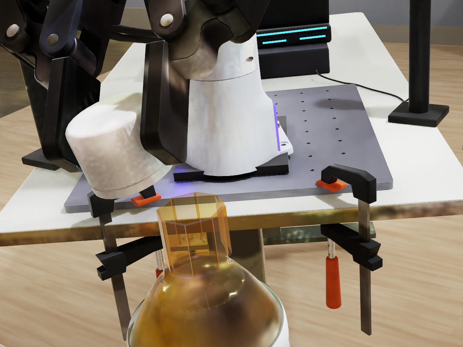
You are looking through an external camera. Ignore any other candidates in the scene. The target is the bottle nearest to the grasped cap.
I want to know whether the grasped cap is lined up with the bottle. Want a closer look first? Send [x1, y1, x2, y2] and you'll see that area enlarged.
[0, 50, 260, 310]
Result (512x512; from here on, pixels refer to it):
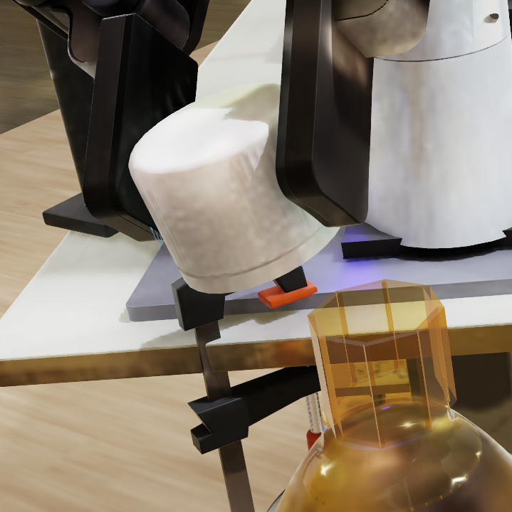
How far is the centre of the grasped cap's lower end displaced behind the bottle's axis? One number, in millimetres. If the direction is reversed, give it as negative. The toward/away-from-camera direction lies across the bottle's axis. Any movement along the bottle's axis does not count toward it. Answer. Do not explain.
-3.6
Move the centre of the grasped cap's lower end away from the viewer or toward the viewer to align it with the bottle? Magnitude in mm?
away, 3.6 mm
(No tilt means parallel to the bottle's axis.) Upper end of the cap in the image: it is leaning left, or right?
left
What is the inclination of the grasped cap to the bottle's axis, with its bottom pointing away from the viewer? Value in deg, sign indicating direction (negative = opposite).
4
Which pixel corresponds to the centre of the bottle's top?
(375, 311)
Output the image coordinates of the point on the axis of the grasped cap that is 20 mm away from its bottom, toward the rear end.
(218, 147)
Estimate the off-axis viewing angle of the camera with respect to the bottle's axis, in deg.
62°
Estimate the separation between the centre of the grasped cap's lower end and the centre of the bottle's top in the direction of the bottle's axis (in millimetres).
20.3 mm
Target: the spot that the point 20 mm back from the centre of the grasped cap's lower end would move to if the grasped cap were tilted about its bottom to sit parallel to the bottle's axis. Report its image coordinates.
(243, 137)
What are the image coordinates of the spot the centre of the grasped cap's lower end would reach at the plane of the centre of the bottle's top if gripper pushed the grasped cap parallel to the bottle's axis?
(283, 337)
